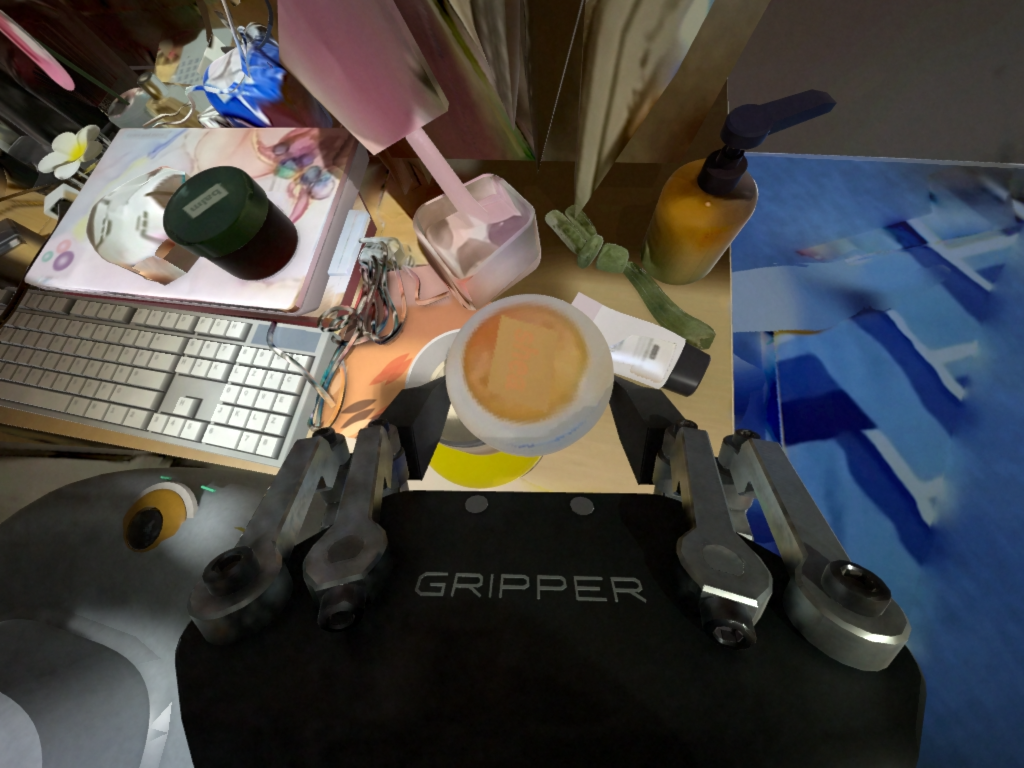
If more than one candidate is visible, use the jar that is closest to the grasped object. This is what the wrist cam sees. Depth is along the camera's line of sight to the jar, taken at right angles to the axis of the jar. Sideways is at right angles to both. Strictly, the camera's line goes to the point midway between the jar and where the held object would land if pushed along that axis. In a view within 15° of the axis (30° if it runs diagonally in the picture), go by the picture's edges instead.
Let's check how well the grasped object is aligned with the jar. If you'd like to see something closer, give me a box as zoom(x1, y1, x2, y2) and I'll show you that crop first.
zoom(290, 220, 690, 620)
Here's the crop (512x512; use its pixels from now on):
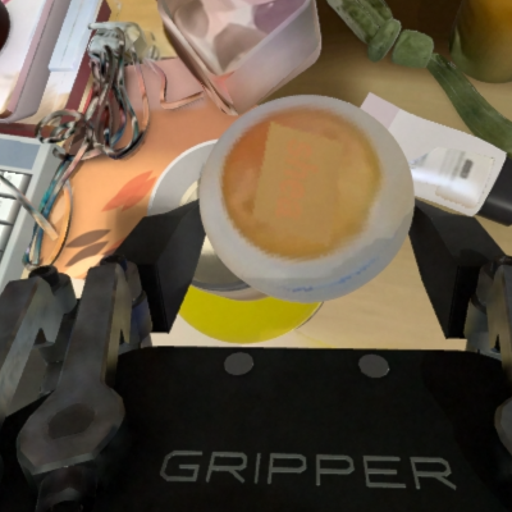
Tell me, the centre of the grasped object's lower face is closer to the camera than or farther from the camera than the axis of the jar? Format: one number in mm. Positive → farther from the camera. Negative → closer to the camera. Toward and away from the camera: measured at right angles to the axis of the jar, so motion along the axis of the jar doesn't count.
-20.2
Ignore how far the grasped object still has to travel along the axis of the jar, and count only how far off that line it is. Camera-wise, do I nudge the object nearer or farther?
farther
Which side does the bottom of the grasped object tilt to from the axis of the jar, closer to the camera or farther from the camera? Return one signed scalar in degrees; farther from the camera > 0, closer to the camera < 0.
3
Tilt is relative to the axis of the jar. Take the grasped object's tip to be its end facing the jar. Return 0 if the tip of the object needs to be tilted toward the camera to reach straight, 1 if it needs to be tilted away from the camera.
0
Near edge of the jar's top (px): (260, 276)
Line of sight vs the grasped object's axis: 16°
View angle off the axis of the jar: 23°
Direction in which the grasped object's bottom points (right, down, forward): [0.05, 0.27, 0.96]
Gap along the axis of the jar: 13.0 mm
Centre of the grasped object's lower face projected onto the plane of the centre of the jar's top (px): (308, 213)
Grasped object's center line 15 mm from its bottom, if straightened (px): (301, 189)
